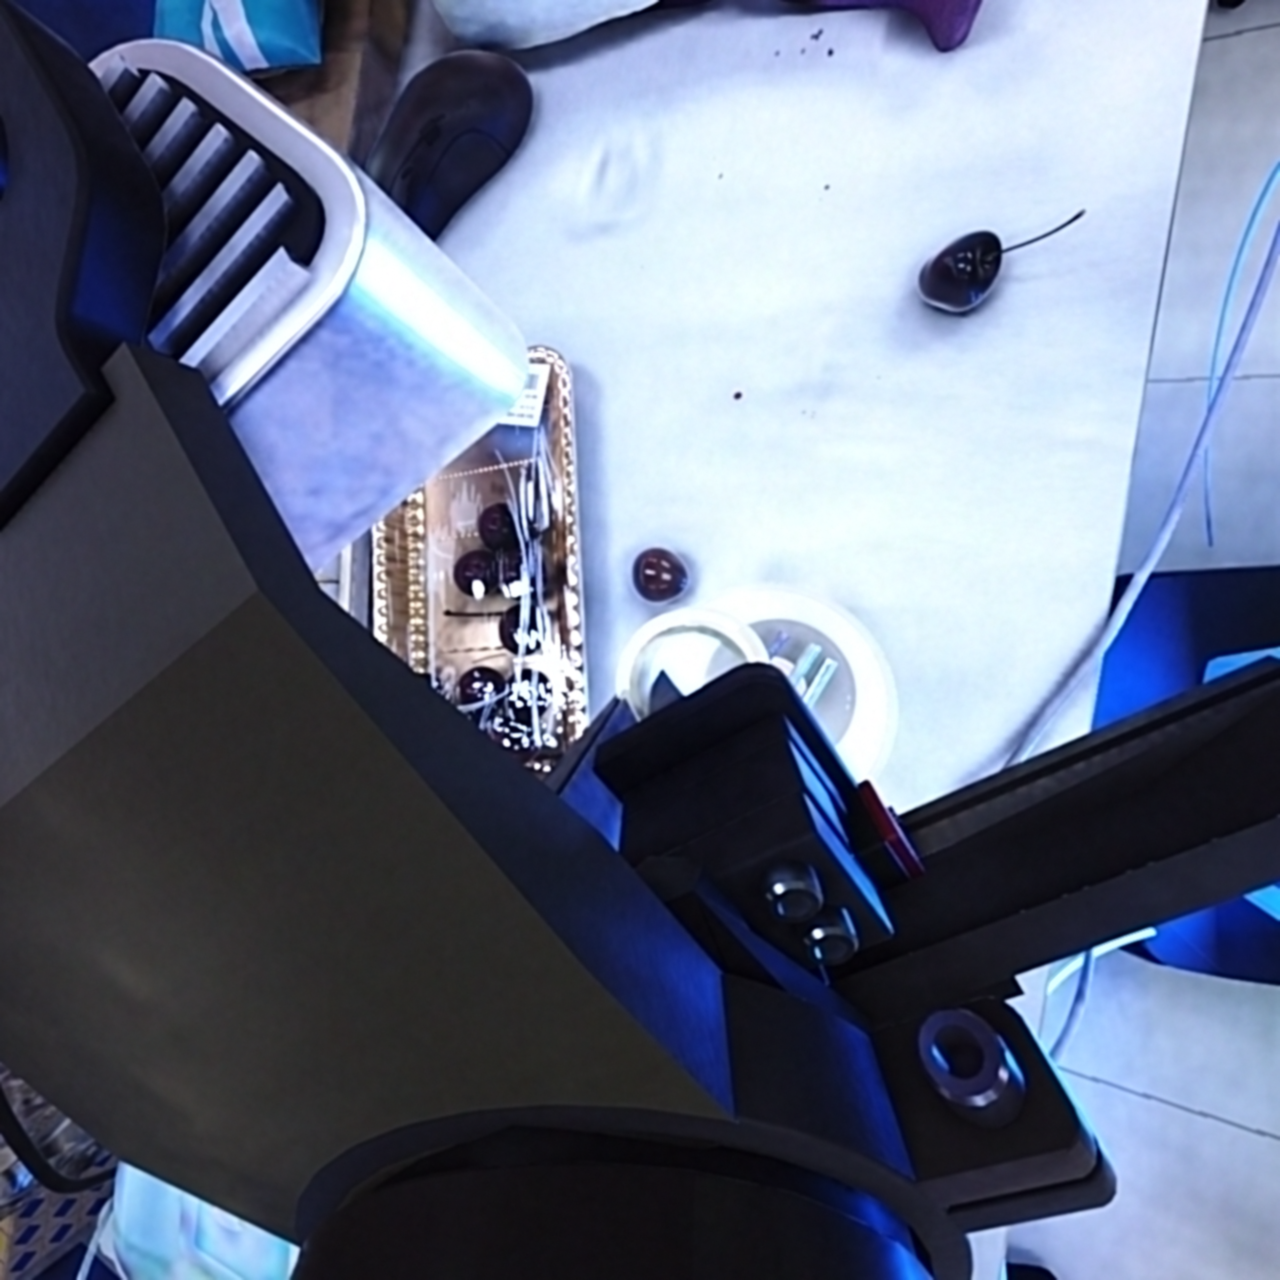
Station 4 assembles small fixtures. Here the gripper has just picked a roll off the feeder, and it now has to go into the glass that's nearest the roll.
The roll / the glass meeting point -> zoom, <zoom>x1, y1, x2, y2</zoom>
<zoom>530, 420, 1110, 1000</zoom>
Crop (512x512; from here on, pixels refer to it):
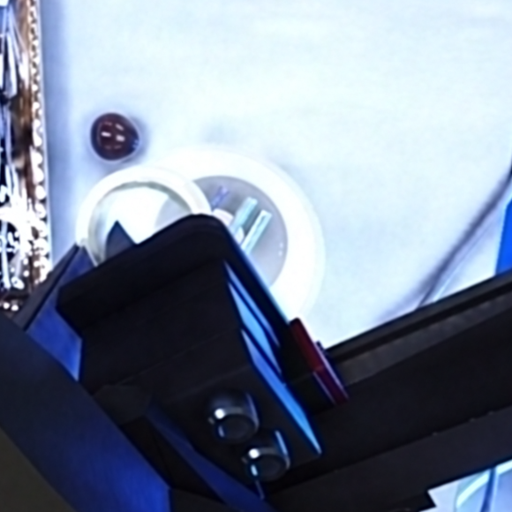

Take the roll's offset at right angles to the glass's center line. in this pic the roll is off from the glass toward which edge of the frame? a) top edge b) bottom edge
a

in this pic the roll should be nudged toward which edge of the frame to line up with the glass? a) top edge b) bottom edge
b

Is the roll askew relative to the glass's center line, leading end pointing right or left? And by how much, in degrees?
Left, 5°

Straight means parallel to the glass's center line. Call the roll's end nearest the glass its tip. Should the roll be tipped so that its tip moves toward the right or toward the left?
Its tip should move toward the right.

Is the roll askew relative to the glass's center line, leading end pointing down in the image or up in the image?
Up

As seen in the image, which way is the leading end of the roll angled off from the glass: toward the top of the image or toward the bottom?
top

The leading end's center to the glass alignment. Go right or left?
Right

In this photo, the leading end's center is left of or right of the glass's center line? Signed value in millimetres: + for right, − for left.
-14.9

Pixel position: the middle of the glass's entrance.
(200, 251)

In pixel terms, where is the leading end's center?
(149, 226)

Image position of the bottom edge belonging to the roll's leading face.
(151, 286)

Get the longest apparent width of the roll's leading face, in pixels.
124 px

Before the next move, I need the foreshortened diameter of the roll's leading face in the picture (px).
119 px

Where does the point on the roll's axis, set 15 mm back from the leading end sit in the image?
(142, 235)

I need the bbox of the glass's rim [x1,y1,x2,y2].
[102, 149, 314, 355]

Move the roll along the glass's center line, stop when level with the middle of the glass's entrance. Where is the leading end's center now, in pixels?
(159, 225)

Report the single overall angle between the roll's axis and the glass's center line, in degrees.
11°
